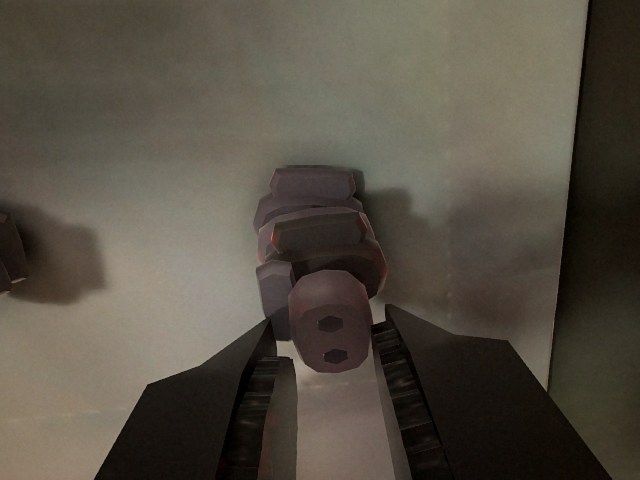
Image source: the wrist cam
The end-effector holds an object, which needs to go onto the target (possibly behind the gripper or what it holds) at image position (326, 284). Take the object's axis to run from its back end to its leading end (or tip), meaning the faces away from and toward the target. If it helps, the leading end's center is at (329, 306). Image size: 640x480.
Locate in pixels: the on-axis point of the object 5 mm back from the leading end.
(332, 330)
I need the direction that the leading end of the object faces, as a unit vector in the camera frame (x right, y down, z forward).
[-0.07, -0.70, 0.71]
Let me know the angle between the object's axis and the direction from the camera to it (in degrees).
51°
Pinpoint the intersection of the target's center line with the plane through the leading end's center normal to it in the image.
(327, 293)
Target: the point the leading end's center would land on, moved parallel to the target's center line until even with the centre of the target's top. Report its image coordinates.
(328, 297)
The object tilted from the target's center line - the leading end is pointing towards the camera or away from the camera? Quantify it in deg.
Towards, 13°
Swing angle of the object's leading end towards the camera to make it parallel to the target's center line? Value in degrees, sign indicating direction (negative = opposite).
-13
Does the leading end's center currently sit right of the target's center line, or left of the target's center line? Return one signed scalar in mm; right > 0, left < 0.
0.1
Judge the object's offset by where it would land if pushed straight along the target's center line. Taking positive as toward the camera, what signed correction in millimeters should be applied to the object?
+2.9 mm
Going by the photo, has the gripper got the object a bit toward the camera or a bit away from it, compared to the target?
A bit away from the camera, 2.9 mm.
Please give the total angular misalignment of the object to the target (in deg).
13°
